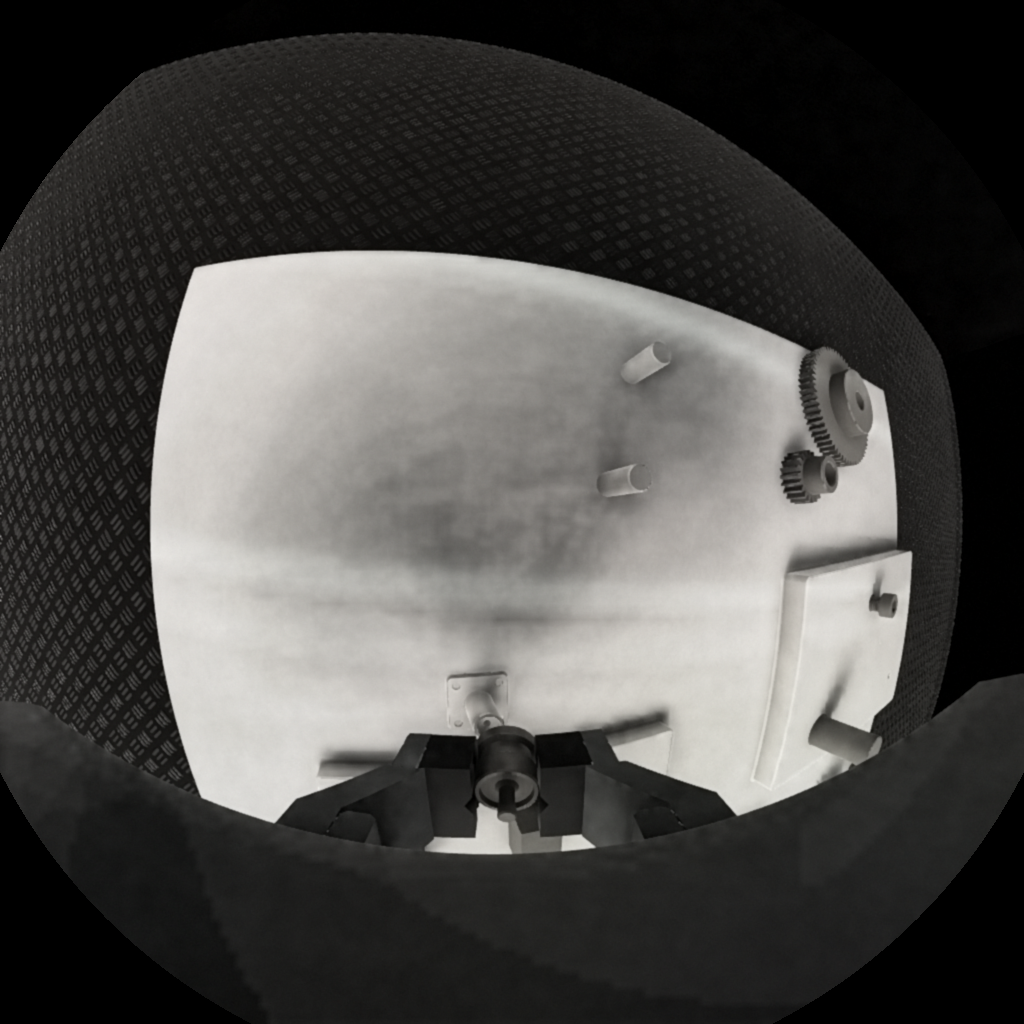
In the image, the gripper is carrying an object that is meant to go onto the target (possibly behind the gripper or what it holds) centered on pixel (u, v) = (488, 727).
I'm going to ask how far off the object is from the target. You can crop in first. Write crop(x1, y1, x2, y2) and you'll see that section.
crop(460, 700, 610, 850)
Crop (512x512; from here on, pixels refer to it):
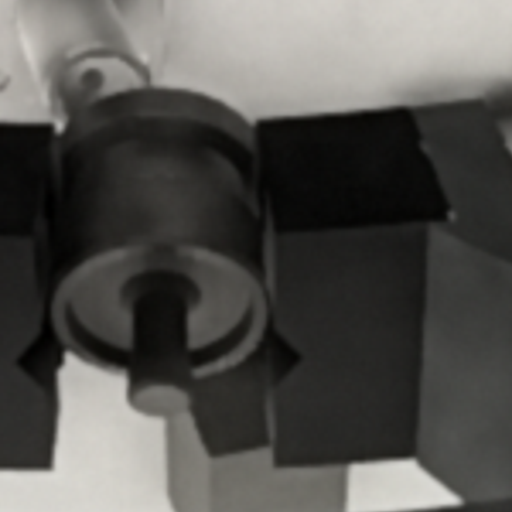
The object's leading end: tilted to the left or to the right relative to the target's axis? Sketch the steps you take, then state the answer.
Leading end at (158, 164)
20 mm back along its center line: (160, 374)
If it were straight, that would be at (244, 335)
The difference has a component of 93.7 px to the left
At about 17.77 px/mm, that's 93.7 / 17.77 = 5.3 mm
Its rear end leans asin(5.3 / 20) = 15° that way, so its leading end points to the right
Final answer: Right
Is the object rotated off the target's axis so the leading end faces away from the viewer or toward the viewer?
Toward
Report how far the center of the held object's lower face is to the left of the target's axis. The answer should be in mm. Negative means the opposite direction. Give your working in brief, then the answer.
Leading end at (158, 164), target at (98, 92)
Gap along the axis ≈ 11.1 mm
Pushed straight on, it lands at (123, 91)
Its miss has a component of 22.8 px to the right
Scale that way ≈ 13.2 px/mm
Offset = 22.8 / 13.2 = 1.7 mm
Final answer: -1.7
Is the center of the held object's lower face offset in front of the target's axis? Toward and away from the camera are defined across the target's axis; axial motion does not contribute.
No
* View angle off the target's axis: 31°
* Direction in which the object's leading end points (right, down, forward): [-0.02, -0.10, 0.99]
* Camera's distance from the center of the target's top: 10.6 cm
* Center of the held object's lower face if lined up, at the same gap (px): (131, 166)
